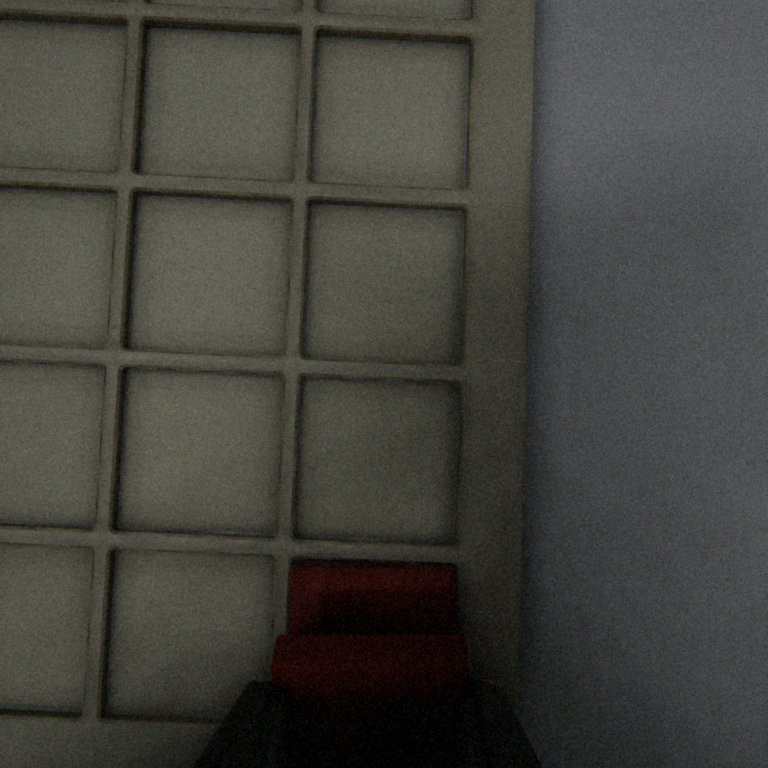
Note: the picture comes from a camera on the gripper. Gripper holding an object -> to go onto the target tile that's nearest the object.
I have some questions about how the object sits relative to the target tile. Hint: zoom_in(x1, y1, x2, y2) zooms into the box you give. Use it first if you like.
zoom_in(250, 458, 560, 768)
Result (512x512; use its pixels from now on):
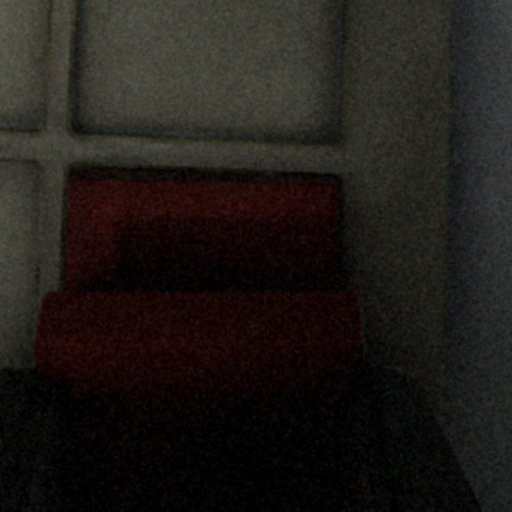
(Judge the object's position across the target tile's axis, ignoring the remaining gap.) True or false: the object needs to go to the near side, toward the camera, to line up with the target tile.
True
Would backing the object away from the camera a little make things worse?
Yes
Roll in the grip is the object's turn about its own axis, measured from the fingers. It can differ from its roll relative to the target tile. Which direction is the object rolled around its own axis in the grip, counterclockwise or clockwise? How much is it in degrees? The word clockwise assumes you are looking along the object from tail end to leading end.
2° counterclockwise
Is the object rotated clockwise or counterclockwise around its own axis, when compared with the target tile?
Counterclockwise
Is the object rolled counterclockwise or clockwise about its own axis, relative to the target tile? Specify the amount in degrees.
2° counterclockwise
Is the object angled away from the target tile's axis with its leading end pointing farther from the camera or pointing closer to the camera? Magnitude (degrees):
32° closer
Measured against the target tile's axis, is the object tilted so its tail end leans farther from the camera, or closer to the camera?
Farther
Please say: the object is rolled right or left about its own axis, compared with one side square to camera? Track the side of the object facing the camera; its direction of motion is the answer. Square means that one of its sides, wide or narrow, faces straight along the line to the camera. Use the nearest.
Left
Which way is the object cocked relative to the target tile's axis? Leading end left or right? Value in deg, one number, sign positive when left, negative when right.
-1
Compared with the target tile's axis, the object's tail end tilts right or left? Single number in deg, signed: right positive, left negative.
-1
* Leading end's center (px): (203, 396)
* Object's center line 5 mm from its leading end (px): (201, 449)
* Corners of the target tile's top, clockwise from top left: (66, 177), (339, 182), (336, 464), (58, 459)
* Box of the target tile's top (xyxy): [58, 177, 339, 464]
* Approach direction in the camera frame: [-0.01, 0.07, 1.00]
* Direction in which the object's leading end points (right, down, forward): [0.01, -0.48, 0.88]
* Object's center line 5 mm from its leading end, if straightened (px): (203, 419)
